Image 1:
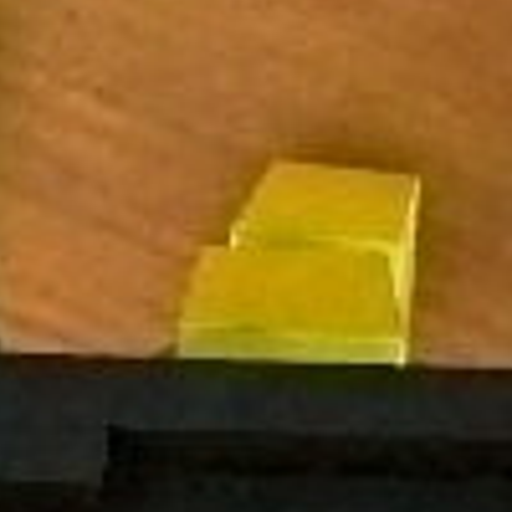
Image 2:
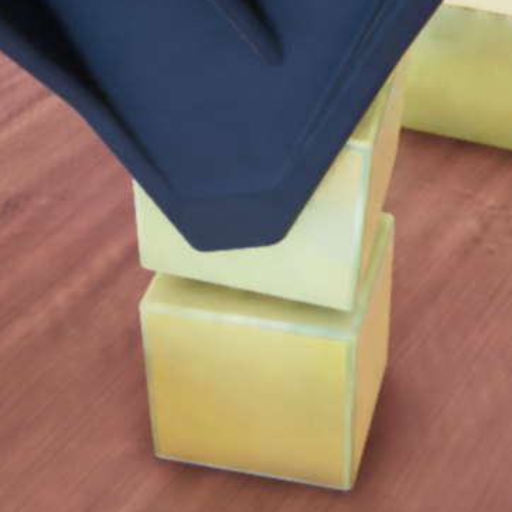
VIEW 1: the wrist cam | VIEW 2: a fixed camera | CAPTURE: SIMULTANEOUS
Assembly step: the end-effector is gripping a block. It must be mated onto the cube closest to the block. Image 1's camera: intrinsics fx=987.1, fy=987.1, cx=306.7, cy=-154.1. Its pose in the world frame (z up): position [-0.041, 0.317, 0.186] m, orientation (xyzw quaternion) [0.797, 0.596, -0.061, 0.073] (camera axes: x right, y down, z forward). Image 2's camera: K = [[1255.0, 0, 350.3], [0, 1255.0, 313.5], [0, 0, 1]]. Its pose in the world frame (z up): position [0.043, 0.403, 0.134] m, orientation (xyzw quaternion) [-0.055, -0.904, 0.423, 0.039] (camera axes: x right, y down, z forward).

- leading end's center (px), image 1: (289, 339)
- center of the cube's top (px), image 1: (312, 319)
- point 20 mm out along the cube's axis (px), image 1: (287, 390)
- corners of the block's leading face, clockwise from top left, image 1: (197, 243), (389, 251), (382, 434), (189, 427)
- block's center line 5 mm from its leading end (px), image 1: (289, 354)
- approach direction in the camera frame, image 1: [0.18, -0.04, 0.98]
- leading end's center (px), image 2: (273, 208)
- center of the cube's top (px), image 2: (273, 255)
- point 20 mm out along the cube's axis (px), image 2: (270, 130)
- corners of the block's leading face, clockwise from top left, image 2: (202, 114), (397, 153), (354, 315), (137, 270)
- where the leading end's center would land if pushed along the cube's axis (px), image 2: (274, 244)
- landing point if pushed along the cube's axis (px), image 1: (297, 319)

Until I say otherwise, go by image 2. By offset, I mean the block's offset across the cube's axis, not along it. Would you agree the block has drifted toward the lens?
No

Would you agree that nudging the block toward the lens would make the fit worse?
No

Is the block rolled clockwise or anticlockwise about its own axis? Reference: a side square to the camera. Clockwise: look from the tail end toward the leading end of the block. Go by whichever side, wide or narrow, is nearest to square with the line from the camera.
clockwise

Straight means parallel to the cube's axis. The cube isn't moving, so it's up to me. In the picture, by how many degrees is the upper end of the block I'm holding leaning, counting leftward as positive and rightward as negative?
-2°

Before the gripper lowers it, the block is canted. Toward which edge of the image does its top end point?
Right

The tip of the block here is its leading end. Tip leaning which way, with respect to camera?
Away from the camera.

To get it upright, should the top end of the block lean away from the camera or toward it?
away

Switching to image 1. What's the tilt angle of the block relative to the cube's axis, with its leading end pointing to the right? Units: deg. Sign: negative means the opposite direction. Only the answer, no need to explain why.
-9

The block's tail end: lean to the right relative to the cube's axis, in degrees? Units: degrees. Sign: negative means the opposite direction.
9
